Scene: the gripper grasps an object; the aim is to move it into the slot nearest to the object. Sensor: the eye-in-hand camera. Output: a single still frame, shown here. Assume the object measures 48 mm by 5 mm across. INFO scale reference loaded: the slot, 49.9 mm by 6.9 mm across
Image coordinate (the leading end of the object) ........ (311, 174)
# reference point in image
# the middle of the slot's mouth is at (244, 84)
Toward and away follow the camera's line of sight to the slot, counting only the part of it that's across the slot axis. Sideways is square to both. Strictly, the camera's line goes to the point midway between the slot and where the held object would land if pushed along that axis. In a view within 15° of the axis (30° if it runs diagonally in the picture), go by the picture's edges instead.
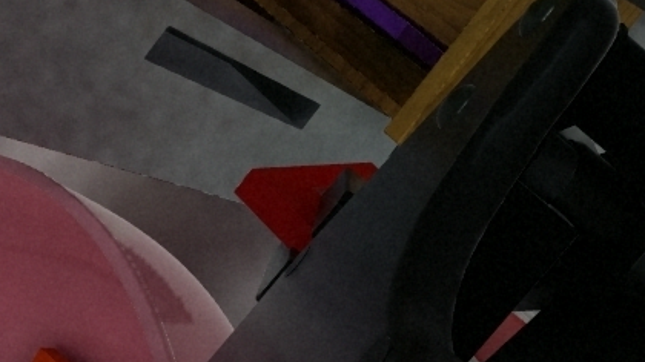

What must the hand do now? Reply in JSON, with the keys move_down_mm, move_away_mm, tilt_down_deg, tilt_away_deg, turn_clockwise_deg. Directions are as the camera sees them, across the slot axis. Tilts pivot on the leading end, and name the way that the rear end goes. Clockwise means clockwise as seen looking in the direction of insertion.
{"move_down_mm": -3.2, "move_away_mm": -2.7, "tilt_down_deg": 0, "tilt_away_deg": -13, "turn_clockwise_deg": 7}
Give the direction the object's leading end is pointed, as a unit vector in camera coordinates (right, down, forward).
[-0.71, -0.62, 0.32]
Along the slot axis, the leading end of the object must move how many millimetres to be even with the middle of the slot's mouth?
22 mm
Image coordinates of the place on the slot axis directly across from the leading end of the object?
(318, 155)
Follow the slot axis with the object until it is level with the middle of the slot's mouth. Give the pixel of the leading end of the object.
(238, 103)
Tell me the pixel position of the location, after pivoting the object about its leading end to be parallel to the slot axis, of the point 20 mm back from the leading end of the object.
(387, 247)
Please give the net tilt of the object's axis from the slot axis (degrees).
13
